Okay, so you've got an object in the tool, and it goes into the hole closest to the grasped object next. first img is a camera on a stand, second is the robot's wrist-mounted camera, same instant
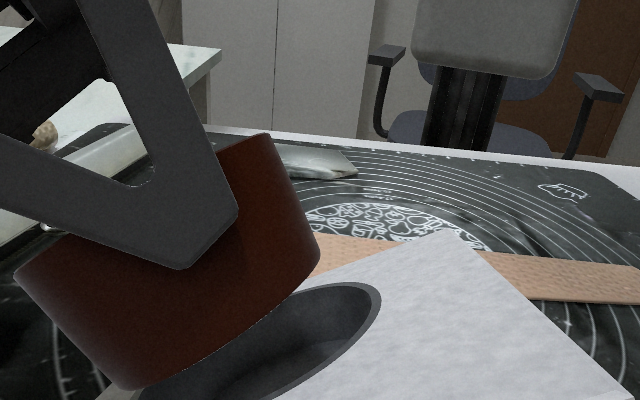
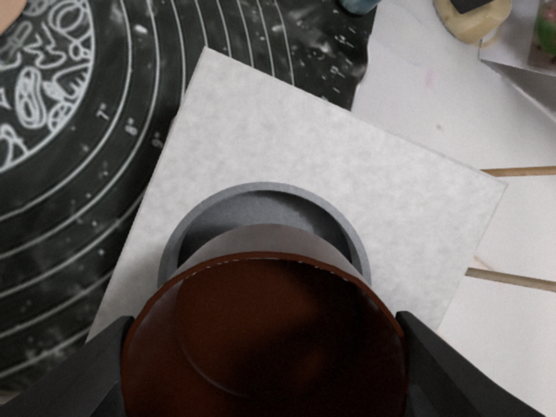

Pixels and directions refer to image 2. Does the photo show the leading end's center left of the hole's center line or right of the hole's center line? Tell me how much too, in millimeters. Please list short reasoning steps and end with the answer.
Leading end at (268,314), hole at (265,288)
Gap along the axis ≈ 10.8 mm
Pushed straight in, it lands at (268,301)
Its miss has a component of 3.0 px right
Scale that way ≈ 3.22 px/mm
Offset = 3.0 / 3.22 = 0.9 mm
Answer: Right, 0.9 mm
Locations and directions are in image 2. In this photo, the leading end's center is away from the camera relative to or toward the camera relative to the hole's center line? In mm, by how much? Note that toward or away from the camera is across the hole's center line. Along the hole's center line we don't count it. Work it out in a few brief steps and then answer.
Image 2: leading end at (268,314), hole at (265,288)
Image 1: leading end at (225,311), hole at (257,341)
Let g be the gap along the axis, d the offset away from image 2's camera, and s the offset to the right in image 2
s ≈ 0.9 mm
In image 2 it looks 7.2 mm out along the axis: 0.3 g + 0.96 d - 0.01 s = 7.2
In image 1 it looks 10.0 mm out along the axis: 0.95 g - 0.01 d - 0.31 s = 10.0
Solving: g = 10.9 mm, d = 4.1 mm
Answer: Away, 4.1 mm
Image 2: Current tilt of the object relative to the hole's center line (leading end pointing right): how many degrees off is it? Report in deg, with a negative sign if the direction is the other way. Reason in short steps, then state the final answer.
Leading end at (268,314)
30 mm back along its center line: (265,382)
If it were straight, that would be at (269,363)
The difference has a component of 3.2 px left
At about 4.52 px/mm, that's 3.2 / 4.52 = 0.7 mm
Its rear end leans asin(0.7 / 30) = 1° that way, so its leading end points right
Answer: 1
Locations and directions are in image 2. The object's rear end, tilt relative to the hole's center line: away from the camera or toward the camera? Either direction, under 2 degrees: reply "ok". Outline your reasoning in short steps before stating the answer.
If it were straight, the object would be seen about 20° from end-on
It's seen about 29° from end-on
Its rear end leans 29 - 20 = 9° away from the camera, so its leading end points toward the camera
Answer: Away
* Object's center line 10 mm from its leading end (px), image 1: (203,277)
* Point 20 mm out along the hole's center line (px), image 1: (226,269)
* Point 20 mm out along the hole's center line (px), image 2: (264,311)
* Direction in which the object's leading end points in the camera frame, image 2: [0.00, -0.27, 0.96]
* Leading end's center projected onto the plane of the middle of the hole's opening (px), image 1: (242,350)
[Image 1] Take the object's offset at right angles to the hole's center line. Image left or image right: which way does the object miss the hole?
Image left
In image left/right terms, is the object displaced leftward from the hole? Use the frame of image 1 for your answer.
Yes
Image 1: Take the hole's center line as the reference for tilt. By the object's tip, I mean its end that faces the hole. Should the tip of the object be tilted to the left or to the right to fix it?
The tip should be tilted to the left.
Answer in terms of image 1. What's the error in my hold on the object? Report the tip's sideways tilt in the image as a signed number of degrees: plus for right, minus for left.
9°
